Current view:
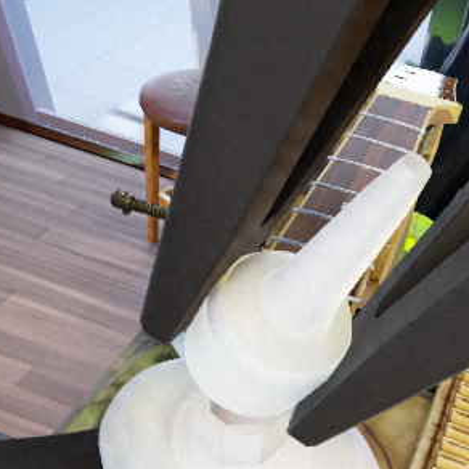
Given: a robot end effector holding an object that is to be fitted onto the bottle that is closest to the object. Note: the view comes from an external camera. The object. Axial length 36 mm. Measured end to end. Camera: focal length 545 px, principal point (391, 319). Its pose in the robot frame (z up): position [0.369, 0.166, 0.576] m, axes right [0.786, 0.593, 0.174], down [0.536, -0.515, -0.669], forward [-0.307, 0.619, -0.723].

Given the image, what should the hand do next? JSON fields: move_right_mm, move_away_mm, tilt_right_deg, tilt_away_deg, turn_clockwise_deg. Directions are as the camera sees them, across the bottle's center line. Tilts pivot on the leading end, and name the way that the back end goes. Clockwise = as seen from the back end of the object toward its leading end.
{"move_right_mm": -1.6, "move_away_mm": -2.1, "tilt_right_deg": -19, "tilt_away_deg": 15, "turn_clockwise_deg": 0}
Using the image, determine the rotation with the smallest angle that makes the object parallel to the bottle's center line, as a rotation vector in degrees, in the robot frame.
[5, -24, 0]
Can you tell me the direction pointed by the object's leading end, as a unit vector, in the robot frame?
[-0.41, -0.08, -0.91]
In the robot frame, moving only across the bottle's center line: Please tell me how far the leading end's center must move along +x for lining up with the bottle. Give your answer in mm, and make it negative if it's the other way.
0.5
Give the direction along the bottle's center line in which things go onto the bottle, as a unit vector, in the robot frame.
[0.00, 0.00, -1.00]
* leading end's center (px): (254, 351)
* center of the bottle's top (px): (242, 394)
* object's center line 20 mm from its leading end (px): (327, 269)
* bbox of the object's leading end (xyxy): [184, 291, 316, 416]
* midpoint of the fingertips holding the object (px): (242, 368)
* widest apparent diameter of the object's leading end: 137 px
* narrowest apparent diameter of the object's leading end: 119 px
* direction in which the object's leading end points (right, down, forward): [-0.53, 0.43, 0.73]
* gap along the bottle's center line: 6.0 mm
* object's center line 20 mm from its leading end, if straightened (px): (252, 218)
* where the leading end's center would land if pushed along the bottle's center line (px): (255, 380)
